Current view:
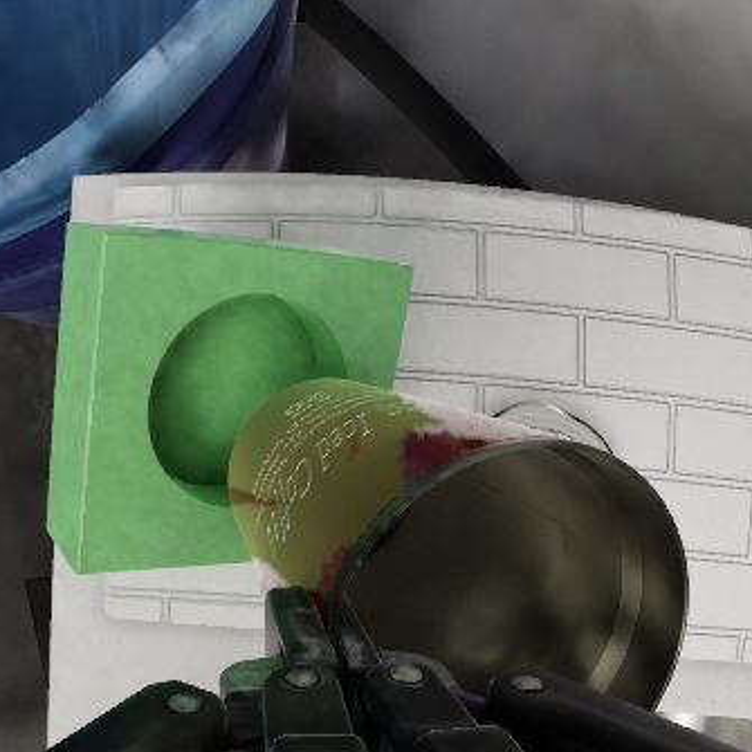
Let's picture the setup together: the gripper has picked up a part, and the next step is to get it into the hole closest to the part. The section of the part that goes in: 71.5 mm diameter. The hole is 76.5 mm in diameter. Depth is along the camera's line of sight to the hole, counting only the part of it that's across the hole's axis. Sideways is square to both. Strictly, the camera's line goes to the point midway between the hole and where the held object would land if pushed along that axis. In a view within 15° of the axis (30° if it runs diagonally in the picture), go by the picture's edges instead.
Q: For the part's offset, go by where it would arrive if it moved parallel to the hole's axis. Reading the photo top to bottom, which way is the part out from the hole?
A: Toward the bottom

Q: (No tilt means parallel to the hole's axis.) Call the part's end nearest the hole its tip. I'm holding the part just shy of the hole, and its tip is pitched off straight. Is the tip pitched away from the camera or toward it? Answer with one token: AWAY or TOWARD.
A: AWAY

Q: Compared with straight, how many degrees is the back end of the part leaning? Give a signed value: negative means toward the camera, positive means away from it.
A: -17.1°

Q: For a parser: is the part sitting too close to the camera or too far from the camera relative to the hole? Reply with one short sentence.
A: It is too far from the camera.

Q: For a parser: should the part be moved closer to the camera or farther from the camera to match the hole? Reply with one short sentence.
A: It should be moved closer to the camera.

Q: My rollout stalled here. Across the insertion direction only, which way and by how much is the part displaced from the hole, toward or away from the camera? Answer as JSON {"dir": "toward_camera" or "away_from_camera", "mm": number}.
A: {"dir": "away_from_camera", "mm": 30.6}
